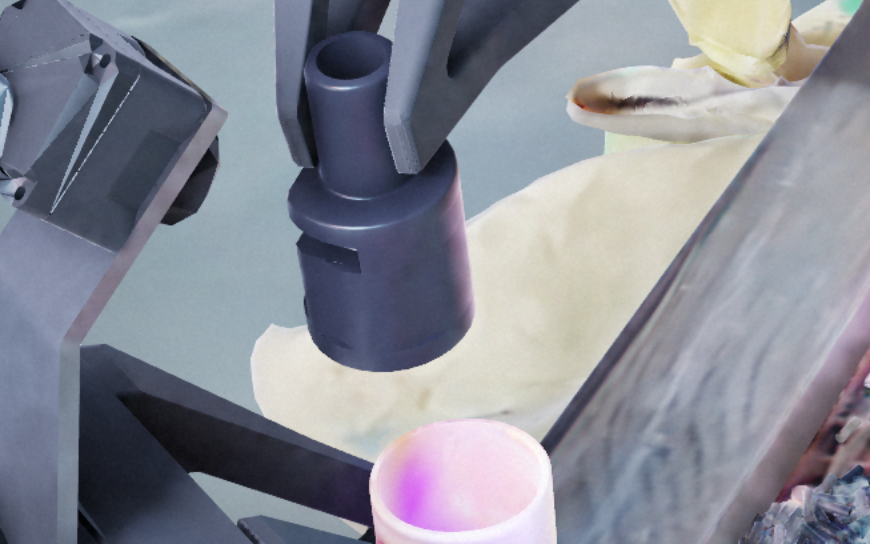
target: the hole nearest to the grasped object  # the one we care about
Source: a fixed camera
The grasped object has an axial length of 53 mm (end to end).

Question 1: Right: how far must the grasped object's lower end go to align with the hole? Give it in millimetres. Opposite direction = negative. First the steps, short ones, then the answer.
Leading end at [391, 316], hole at [460, 475]
Gap along the axis ≈ 33.5 mm
Pushed straight in, it lands at [410, 473]
Its miss has a component of 48.9 px left
Scale that way ≈ 5.92 px/mm
Offset = 48.9 / 5.92 = 8.3 mm
So: 8.3
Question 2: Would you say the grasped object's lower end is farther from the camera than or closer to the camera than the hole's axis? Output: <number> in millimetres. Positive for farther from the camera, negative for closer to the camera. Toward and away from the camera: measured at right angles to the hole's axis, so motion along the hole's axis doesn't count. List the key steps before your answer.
Leading end at [391, 316], hole at [460, 475]
Gap along the axis ≈ 33.5 mm
Pushed straight in, it lands at [410, 473]
Its miss has a component of 7.4 px farther from the camera
Scale that way ≈ 3.87 px/mm
Offset = 7.4 / 3.87 = 1.9 mm
So: 1.9
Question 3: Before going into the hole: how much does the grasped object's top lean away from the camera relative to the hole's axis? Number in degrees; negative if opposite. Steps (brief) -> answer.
If it were straight, the grasped object would be seen about 53° from end-on
It's seen about 47° from end-on
Its top leans 53 - 47 = 6° closer to the camera, so its leading end points farther from the camera
So: -6
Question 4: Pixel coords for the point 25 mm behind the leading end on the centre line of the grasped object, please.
[373, 199]
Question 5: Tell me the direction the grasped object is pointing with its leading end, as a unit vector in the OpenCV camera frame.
[0.10, 0.75, 0.66]
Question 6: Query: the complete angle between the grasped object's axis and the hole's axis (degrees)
6
